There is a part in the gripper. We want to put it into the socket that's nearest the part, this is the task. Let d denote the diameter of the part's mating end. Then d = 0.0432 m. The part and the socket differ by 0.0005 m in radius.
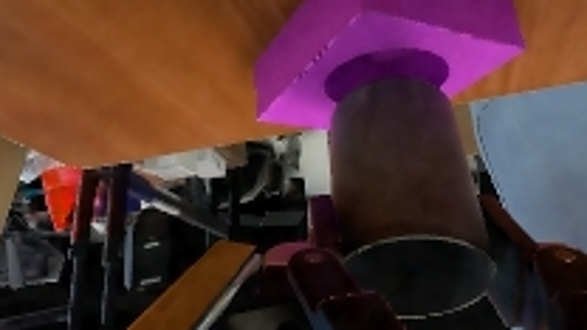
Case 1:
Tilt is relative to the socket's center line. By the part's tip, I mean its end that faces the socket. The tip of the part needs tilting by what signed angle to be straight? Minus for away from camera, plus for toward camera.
+22°
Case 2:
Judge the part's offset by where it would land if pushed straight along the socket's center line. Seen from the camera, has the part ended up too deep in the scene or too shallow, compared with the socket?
Too deep
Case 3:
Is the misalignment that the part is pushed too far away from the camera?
Yes
